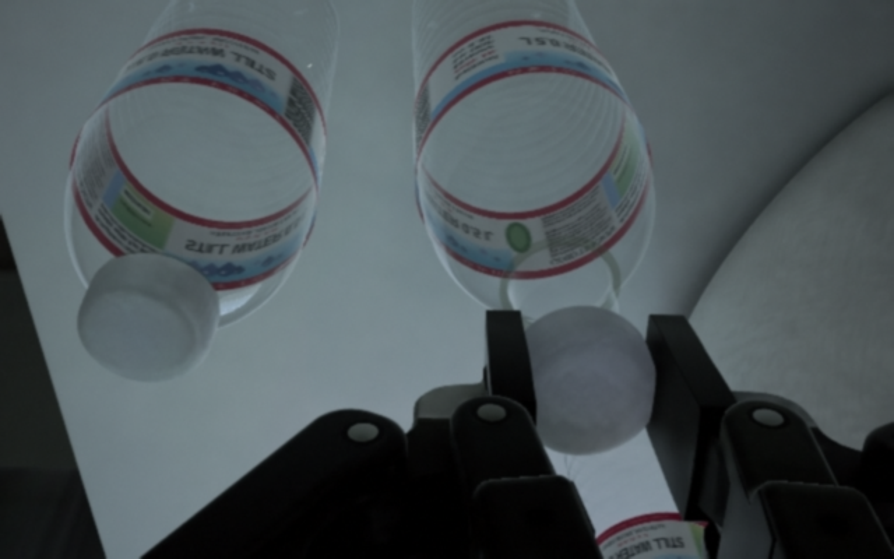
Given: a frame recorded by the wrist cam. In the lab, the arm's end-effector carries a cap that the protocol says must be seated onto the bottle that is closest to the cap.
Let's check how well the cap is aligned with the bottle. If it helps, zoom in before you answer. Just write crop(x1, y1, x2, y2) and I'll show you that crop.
crop(420, 190, 650, 420)
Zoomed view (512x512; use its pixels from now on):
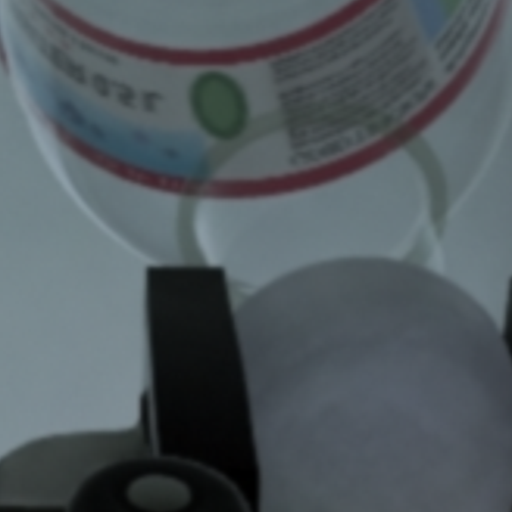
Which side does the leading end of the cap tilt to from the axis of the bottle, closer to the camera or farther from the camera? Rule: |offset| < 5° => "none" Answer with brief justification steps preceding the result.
If it were straight, the cap would be seen about 44° from end-on
It's seen about 30° from end-on
Its rear end leans 44 - 30 = 14° closer to the camera, so its leading end points farther from the camera
Answer: Farther
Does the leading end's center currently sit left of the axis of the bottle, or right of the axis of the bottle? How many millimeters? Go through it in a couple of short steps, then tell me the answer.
Leading end at (353, 395), bottle at (329, 282)
Gap along the axis ≈ 16.6 mm
Pushed straight on, it lands at (324, 280)
Its miss has a component of 4.4 px left
Scale that way ≈ 10.38 px/mm
Offset = 4.4 / 10.38 = 0.4 mm
Answer: Left, 0.4 mm
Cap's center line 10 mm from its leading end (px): (369, 453)
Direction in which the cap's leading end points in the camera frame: [0.01, -0.39, 0.92]
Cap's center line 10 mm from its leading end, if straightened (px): (373, 475)
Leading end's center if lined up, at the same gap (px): (359, 398)
